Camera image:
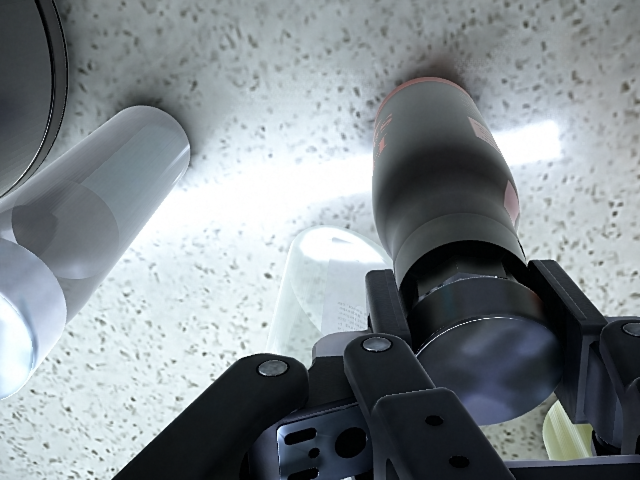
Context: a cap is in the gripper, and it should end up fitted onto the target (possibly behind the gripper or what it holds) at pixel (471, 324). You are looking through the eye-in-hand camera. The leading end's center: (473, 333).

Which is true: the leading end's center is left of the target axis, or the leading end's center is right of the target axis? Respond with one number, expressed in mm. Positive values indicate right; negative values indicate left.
0.1
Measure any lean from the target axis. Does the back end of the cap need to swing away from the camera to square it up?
No
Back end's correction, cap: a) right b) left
b
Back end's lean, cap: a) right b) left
a
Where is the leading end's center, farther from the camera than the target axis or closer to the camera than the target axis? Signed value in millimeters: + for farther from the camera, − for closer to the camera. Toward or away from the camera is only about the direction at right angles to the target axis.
-0.2
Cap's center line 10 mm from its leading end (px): (483, 366)
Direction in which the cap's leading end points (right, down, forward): [-0.02, -0.57, 0.82]
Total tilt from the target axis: 11.1 degrees
